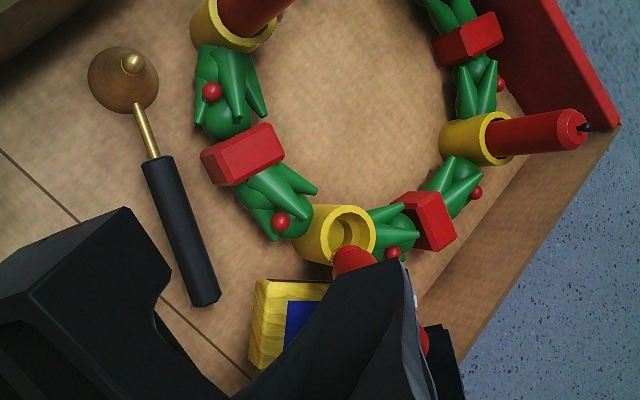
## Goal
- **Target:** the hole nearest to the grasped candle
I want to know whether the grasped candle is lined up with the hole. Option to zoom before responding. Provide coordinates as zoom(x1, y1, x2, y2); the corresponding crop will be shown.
zoom(280, 180, 420, 320)
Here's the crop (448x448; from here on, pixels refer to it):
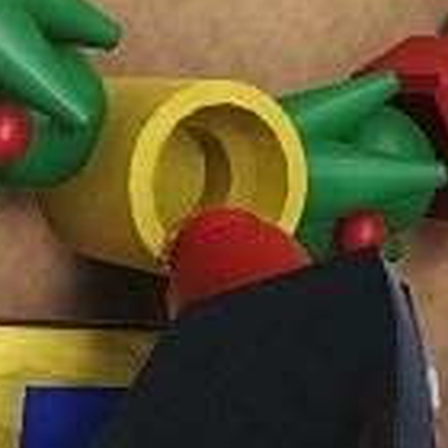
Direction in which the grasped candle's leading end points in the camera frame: [-0.17, -0.29, 0.94]
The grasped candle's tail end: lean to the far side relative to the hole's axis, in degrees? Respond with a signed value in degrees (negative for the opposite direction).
-14
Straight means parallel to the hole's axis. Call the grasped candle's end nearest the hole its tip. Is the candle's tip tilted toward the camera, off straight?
No.
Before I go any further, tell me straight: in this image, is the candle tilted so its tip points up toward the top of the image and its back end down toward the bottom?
Yes
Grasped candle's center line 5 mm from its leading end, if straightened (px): (242, 256)
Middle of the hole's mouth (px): (221, 182)
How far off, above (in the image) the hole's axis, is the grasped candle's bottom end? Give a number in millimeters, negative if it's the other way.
-8
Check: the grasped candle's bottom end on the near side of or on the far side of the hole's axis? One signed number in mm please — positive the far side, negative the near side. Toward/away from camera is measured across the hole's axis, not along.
-2
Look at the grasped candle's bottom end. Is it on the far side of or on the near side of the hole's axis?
Near side
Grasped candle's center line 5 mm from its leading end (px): (229, 270)
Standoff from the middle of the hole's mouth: 5 mm
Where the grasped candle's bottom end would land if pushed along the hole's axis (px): (198, 247)
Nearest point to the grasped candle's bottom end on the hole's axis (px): (242, 185)
